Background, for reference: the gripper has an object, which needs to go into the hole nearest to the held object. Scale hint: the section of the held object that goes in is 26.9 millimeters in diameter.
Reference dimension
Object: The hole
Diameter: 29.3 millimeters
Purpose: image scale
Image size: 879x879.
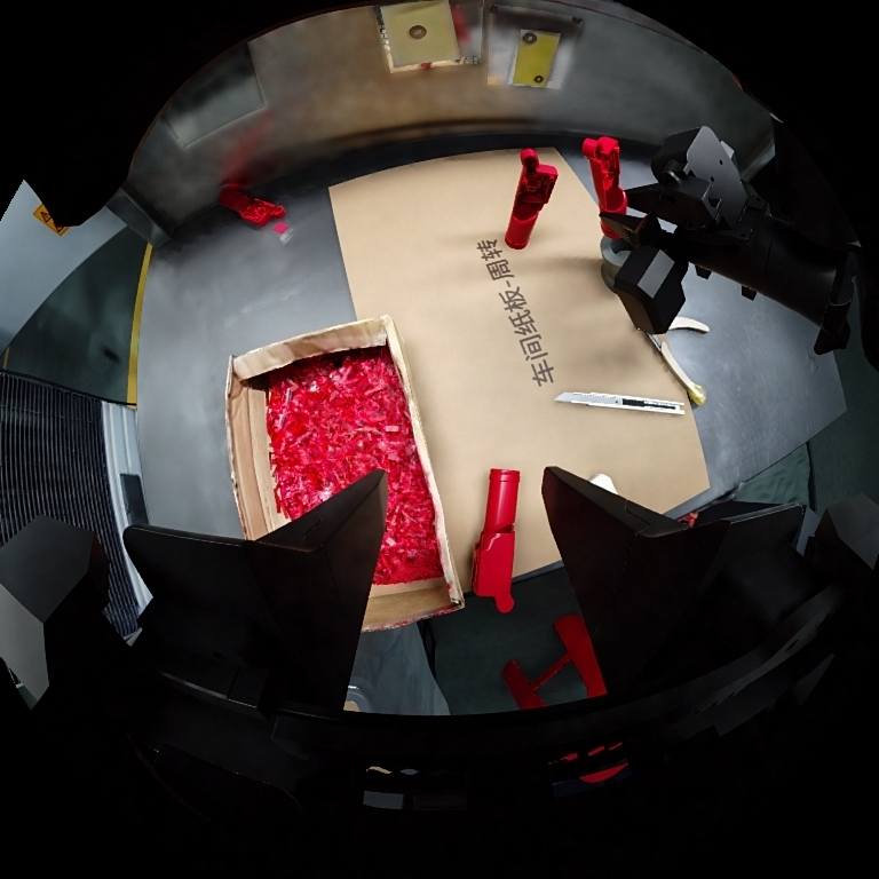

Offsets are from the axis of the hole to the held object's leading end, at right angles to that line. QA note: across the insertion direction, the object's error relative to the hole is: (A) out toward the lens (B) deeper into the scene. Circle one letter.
B
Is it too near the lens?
No
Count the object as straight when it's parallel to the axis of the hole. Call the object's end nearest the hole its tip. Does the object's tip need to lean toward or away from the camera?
It needs to lean toward the camera.
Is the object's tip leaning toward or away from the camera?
It's leaning away from the camera.
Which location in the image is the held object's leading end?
[613, 228]
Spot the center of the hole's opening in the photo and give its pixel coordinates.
[624, 245]
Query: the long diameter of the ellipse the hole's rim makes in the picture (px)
28
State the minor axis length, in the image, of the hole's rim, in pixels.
23
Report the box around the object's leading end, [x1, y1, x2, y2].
[601, 218, 626, 239]
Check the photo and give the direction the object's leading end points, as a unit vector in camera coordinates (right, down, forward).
[0.46, 0.01, 0.89]
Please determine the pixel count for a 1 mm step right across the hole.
1.0
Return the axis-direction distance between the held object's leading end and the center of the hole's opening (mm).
14.3
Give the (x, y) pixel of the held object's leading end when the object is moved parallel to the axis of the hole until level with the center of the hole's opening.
[615, 237]
